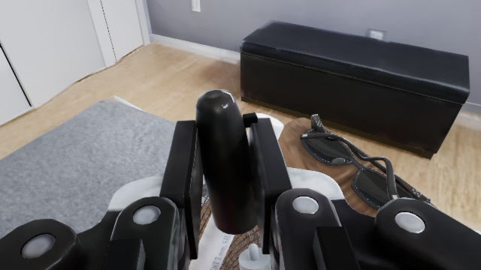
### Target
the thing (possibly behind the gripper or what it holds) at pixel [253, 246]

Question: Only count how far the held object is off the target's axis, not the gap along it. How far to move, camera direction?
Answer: 1.2 mm away from the camera.
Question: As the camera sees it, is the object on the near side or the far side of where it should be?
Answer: the near side
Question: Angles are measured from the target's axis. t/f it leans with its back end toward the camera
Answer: false
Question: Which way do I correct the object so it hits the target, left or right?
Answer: right
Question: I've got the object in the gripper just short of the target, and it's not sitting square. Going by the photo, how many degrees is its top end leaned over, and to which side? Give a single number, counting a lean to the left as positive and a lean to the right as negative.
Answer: 5°
